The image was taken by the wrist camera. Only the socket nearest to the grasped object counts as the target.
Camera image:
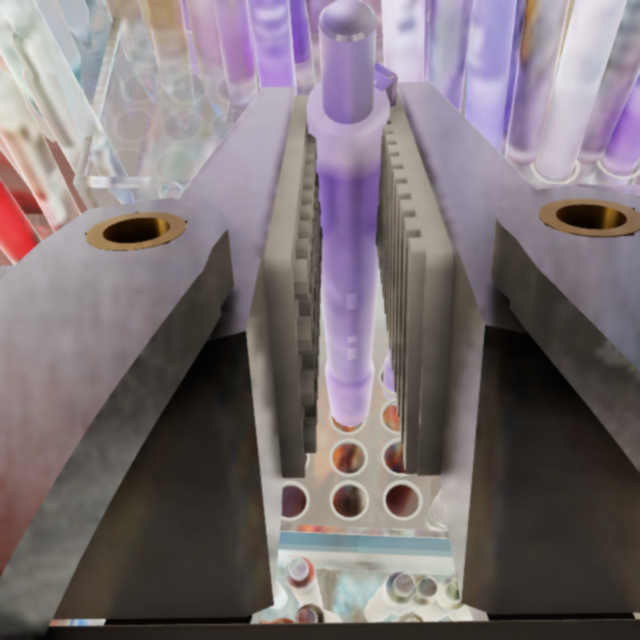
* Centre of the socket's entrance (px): (348, 457)
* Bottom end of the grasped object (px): (350, 424)
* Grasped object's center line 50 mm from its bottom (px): (349, 360)
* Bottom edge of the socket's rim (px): (348, 473)
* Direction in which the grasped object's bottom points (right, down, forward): [0.04, 0.42, 0.91]
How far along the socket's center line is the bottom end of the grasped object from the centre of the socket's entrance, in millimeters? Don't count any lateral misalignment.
Can't tell exactly when looking along the axis: roughly 38 to 66 mm. A side view would help.
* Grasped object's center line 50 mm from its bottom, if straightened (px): (349, 360)
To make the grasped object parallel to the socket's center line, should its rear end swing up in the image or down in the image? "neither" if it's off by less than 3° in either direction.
neither
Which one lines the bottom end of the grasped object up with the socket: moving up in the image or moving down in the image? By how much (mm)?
Up, 4.0 mm
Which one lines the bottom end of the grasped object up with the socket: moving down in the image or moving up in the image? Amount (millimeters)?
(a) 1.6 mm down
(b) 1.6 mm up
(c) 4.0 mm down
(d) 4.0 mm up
d
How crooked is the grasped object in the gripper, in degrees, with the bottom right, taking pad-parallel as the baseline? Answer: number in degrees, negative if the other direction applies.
0
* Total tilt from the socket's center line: 0°
